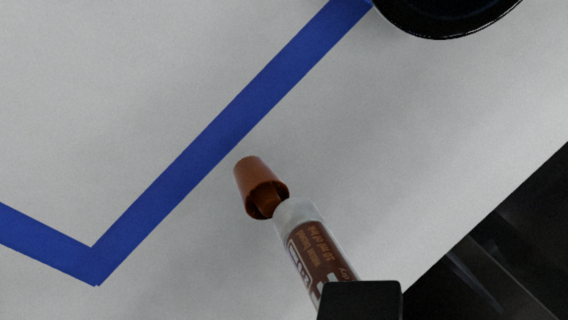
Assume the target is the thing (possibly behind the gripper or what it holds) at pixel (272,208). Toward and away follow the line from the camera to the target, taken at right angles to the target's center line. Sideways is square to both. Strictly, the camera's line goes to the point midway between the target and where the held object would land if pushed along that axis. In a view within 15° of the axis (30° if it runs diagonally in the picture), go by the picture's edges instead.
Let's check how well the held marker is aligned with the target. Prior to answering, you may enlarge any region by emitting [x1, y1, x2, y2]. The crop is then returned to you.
[240, 160, 340, 260]
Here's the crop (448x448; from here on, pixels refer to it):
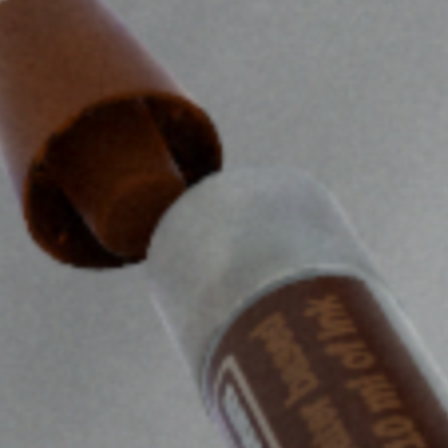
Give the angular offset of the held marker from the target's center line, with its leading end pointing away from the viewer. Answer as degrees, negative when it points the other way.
6
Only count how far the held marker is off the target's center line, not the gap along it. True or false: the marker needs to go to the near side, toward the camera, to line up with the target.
True
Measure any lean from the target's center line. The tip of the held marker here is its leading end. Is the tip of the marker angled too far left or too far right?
Too far right
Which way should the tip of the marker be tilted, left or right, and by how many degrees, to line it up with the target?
Left, 2 degrees
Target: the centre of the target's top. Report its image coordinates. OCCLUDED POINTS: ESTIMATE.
(146, 219)
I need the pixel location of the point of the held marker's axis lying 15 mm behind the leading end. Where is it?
(301, 352)
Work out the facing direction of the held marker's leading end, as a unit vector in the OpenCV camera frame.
[-0.29, -0.45, 0.85]
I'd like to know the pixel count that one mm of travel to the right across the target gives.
11.8
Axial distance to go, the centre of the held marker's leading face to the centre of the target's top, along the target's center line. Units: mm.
3.1 mm
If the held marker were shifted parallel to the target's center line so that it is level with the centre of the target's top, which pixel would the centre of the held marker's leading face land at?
(230, 229)
